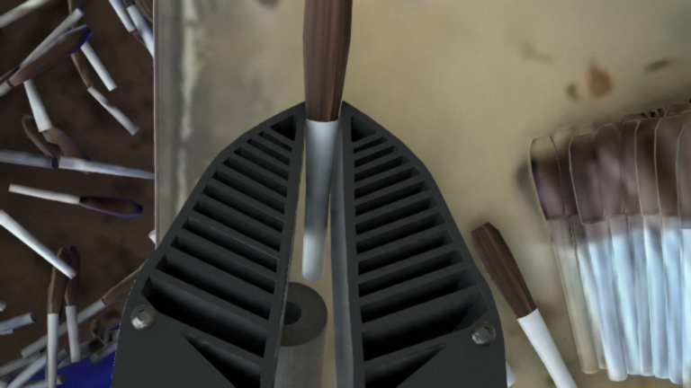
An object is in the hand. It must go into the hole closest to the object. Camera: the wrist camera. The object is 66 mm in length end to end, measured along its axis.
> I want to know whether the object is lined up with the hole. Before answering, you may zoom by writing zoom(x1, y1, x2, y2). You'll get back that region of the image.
zoom(200, 150, 410, 360)
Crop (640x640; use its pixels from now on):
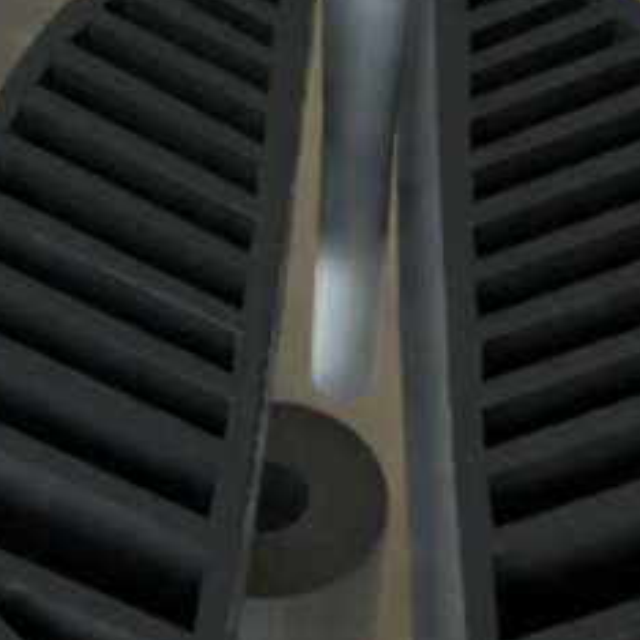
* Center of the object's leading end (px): (344, 376)
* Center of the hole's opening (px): (265, 496)
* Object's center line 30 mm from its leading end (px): (363, 34)
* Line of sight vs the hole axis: 36.7°
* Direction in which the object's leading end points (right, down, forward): [-0.06, 0.75, 0.66]
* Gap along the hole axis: 2.6 mm
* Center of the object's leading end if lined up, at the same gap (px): (266, 472)
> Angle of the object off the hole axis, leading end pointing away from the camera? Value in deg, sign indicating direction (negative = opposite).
-3.4
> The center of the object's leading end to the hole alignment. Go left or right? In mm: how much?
Left, 4.9 mm
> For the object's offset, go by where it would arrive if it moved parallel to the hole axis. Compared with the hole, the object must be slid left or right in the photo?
Left
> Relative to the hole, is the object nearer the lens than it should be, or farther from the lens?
Farther
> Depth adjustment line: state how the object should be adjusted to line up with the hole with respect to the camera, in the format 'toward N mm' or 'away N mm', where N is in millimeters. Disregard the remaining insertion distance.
toward 8.4 mm
